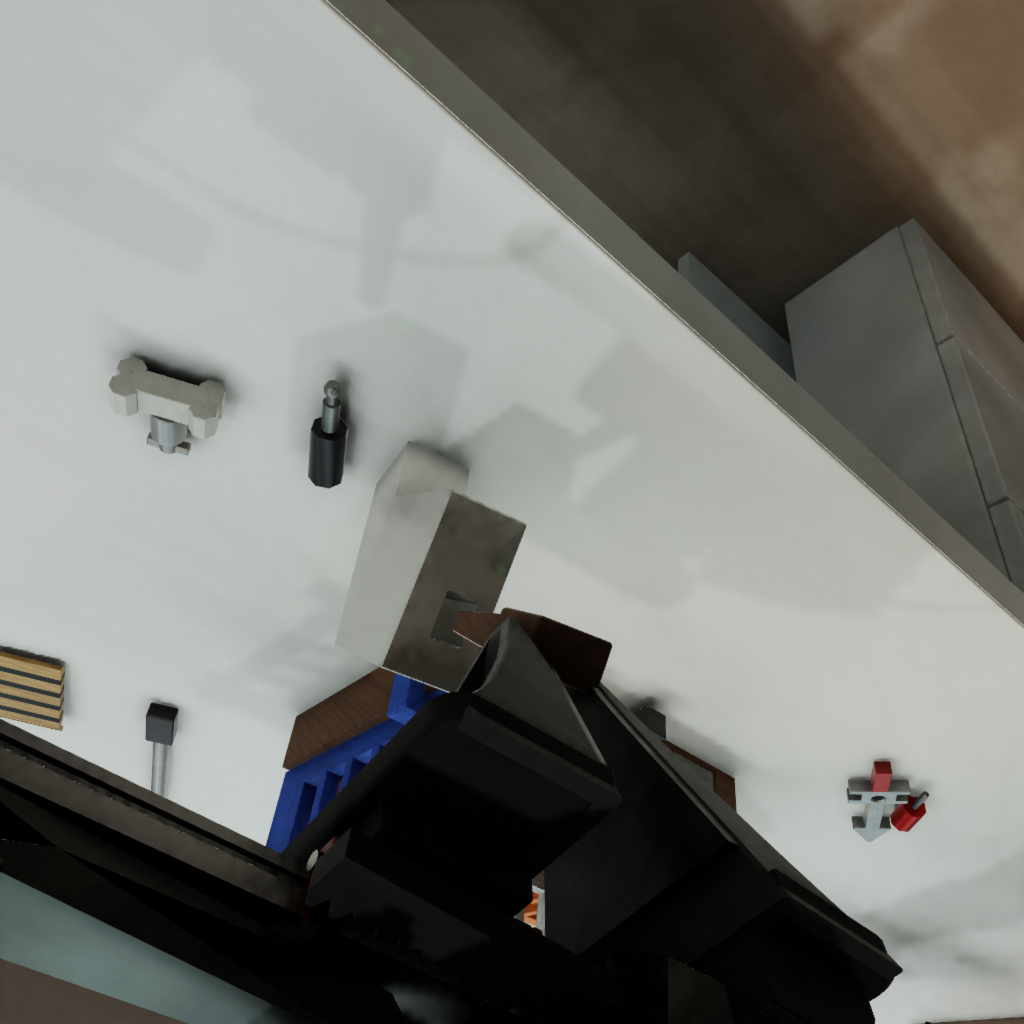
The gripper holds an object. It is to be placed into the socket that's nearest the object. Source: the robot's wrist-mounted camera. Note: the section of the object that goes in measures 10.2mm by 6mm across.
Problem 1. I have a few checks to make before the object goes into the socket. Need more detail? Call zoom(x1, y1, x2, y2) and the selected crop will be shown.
zoom(390, 560, 520, 690)
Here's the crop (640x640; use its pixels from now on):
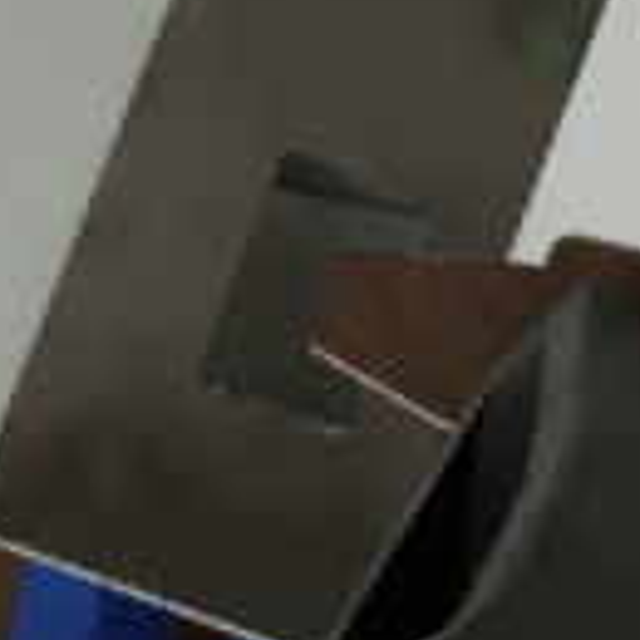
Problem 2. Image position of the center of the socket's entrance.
(315, 294)
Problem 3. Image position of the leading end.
(369, 314)
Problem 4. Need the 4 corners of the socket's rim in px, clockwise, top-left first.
(284, 145), (435, 209), (345, 442), (191, 381)
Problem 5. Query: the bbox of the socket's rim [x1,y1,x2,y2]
[191, 145, 435, 442]
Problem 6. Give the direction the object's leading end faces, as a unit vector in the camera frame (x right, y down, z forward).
[-0.39, 0.00, 0.92]
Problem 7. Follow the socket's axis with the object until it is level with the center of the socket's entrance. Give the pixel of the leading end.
(256, 285)
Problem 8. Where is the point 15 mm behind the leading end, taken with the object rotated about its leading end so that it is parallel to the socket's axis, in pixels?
(473, 341)
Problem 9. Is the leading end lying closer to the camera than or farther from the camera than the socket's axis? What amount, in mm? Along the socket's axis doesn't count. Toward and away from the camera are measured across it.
Closer, 3.5 mm
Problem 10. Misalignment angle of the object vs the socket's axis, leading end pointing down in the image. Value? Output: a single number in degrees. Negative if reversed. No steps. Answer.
-1.0
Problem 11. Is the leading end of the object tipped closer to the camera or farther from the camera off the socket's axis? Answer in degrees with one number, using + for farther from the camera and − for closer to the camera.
-0.5
